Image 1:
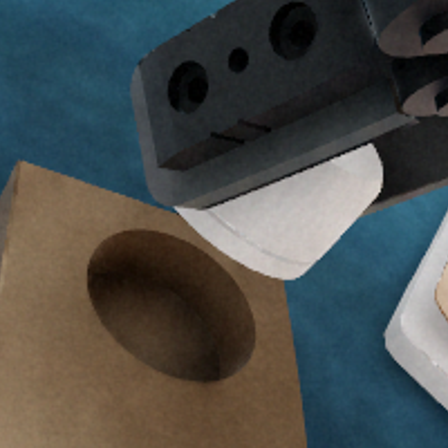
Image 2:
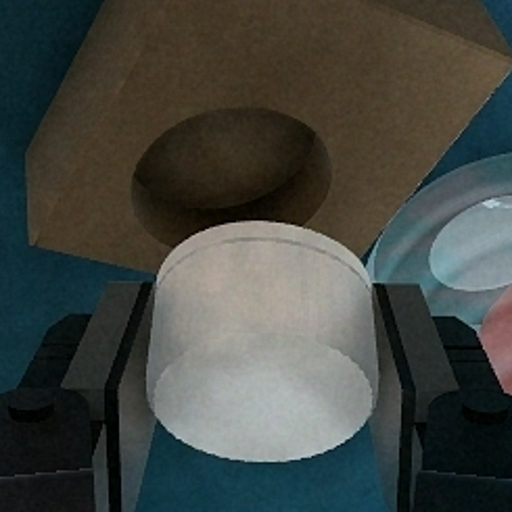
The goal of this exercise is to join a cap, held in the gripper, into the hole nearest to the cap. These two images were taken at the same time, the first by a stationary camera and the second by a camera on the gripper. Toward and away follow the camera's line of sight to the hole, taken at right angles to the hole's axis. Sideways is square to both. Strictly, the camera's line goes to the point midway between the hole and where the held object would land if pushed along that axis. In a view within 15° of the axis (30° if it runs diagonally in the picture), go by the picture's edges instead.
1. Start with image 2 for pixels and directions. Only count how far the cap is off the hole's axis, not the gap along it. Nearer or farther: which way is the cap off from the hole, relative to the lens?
Farther
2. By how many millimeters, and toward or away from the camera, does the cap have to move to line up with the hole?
2 mm toward the camera.
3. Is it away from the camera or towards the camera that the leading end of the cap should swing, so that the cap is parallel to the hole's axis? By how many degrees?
2 deg towards
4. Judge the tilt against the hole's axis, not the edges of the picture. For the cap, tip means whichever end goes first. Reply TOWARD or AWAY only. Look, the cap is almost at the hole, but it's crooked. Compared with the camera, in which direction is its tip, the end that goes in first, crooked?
AWAY
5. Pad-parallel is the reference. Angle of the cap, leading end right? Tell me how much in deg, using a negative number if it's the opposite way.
0
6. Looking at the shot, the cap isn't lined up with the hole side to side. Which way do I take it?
Left
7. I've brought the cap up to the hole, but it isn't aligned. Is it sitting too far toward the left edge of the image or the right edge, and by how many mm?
The right edge, 1 mm
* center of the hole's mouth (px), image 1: (174, 301)
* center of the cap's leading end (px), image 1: (227, 204)
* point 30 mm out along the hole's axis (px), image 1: (265, 177)
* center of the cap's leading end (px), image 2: (264, 291)
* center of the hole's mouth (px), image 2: (233, 185)
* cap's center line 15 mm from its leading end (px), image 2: (263, 371)
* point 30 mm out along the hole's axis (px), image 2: (267, 324)
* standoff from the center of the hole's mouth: 22 mm
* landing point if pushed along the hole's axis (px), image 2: (239, 194)
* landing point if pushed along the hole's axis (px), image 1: (164, 292)
